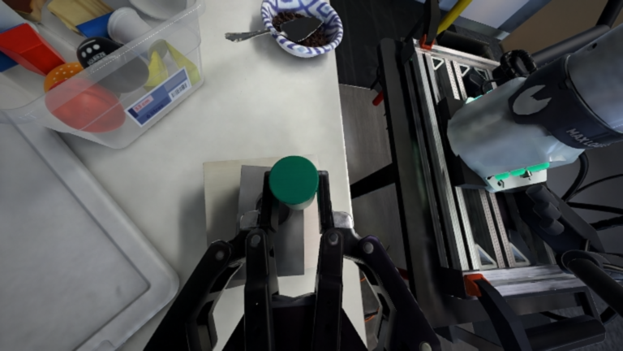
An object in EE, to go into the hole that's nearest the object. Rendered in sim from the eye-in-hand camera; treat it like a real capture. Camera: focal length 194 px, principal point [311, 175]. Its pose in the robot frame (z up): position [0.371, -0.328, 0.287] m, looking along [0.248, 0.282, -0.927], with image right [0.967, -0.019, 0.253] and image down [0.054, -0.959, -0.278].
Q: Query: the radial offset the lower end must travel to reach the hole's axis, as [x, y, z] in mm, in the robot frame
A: [-19.8, -10.7, 0.0]
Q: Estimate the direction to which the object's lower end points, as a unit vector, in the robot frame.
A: [0.23, 0.06, -0.97]
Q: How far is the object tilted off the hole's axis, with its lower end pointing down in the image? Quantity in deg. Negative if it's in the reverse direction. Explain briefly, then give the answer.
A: Lower end at [298, 193]
50 mm back along its center line: [294, 182]
If it were straight, that would be at [313, 178]
The difference has a component of 4.8 px down in the image
At about 1.51 px/mm, that's 4.8 / 1.51 = 3.2 mm
Its top leans asin(3.2 / 50) = 4° that way, so its lower end points up in the image
=> -4
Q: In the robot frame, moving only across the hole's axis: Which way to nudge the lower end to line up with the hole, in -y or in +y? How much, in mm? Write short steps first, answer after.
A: Move right ≈ -19.5 mm, along [1.00, -0.02, 0.00]
Move down in the image ≈ 11.1 mm, along [-0.02, -1.00, 0.00]
y: -19.5 × -0.02 + 11.1 × -1.0 = -10.7 mm
=> -y, 10.7 mm
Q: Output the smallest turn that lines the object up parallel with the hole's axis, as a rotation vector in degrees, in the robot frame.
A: [-3, 13, 0]
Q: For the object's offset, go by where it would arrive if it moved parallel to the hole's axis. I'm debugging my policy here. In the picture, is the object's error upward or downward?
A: Upward
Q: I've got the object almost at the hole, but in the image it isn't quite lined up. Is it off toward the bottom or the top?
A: top
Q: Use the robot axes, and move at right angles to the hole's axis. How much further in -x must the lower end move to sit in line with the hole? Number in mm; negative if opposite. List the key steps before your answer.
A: Move right ≈ -19.5 mm, along [1.00, -0.02, 0.00]
Move down in the image ≈ 11.1 mm, along [-0.02, -1.00, 0.00]
x: -19.5 × 1.0 + 11.1 × -0.02 = -19.7 mm
=> 19.7
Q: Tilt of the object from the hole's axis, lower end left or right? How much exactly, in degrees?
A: right, 13°
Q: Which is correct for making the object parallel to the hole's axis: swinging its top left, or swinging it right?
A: right
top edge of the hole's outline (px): [275, 187]
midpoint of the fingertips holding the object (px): [295, 177]
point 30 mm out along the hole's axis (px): [278, 200]
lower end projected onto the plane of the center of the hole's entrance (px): [297, 194]
